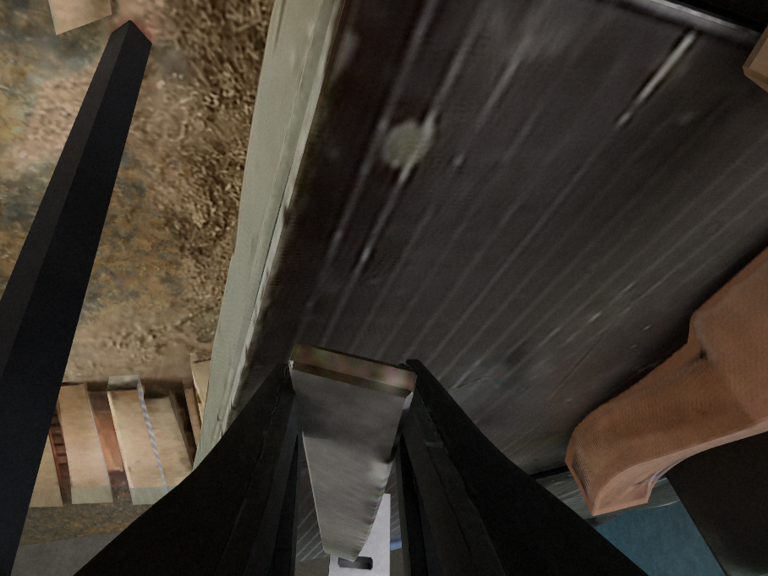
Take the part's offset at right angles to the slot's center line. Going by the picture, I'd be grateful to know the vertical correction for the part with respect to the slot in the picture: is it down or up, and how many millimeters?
Down, 4.7 mm

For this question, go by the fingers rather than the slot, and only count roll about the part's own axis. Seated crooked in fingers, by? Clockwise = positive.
+16°

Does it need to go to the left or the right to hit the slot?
right

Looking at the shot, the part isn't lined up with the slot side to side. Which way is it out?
Left

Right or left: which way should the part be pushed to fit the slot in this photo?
It should be pushed to the right.

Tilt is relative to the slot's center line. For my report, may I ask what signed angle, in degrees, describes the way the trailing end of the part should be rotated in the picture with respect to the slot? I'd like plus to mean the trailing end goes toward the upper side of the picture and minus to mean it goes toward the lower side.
+4°

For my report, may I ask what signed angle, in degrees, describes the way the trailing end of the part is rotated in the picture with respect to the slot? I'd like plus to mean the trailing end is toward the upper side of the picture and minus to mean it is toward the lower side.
-4°

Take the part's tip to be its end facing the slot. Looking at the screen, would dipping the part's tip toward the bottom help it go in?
Yes

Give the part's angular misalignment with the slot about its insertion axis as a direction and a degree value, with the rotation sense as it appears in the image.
clockwise 11 deg
